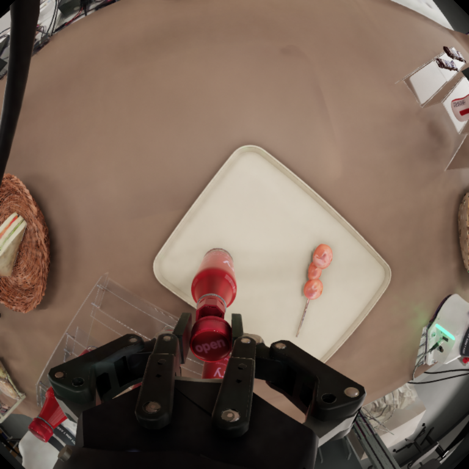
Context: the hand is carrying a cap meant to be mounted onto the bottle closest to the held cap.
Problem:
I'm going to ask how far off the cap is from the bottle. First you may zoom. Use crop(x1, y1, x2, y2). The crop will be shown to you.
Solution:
crop(160, 280, 260, 380)
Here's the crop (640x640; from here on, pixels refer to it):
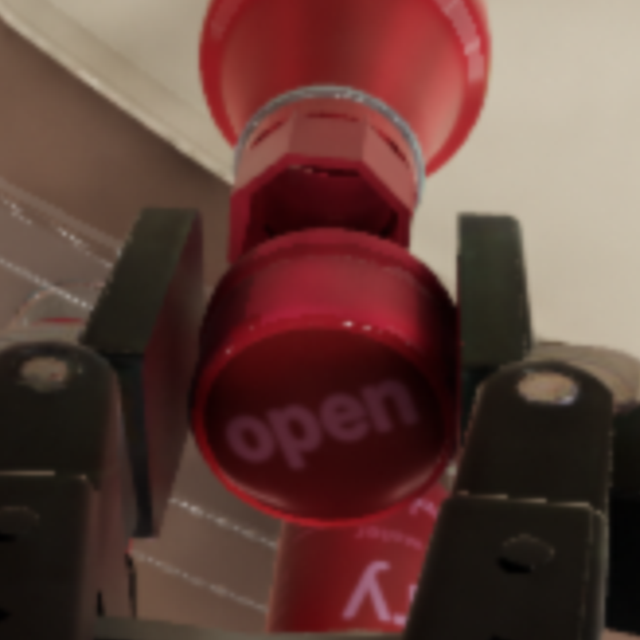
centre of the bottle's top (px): [318, 237]
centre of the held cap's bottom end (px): [332, 343]
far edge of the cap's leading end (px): [319, 446]
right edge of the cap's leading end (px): [462, 358]
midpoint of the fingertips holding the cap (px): [337, 300]
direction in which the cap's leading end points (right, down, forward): [-0.04, -0.09, 1.00]
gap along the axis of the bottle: 20 mm
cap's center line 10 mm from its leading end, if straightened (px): [327, 391]
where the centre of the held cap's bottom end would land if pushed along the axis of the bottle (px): [341, 261]

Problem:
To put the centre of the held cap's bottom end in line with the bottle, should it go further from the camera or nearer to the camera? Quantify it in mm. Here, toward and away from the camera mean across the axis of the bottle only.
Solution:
nearer, 3 mm

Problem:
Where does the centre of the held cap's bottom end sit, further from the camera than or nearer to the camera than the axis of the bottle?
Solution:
further

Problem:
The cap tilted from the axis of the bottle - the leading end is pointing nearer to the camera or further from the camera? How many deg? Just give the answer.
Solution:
further, 1 degree

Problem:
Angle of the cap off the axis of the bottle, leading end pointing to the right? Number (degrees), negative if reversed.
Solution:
0
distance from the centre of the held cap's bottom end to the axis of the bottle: 4 mm
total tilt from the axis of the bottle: 1 degree
